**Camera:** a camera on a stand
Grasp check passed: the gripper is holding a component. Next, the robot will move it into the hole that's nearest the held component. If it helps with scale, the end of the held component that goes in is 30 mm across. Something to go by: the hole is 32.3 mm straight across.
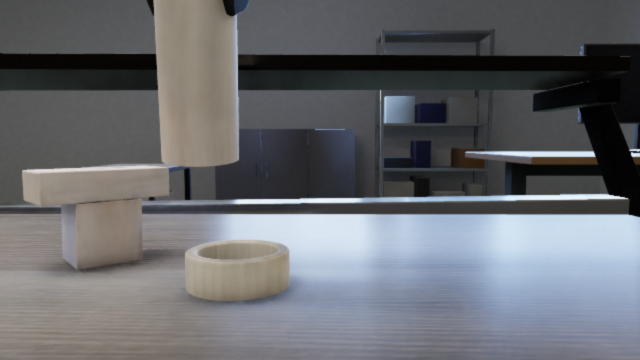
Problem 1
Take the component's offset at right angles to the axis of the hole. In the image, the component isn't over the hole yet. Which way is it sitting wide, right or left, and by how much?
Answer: Left, 14.1 mm

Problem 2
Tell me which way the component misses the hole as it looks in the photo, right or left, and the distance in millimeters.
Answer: Left, 14.1 millimeters

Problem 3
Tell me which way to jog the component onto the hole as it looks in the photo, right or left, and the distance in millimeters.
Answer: Right, 14.1 millimeters

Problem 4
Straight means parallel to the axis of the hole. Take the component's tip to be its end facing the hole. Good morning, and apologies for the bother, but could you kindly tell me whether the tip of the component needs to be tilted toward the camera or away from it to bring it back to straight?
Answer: Toward

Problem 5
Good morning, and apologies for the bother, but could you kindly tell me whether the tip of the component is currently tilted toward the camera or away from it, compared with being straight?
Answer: Away
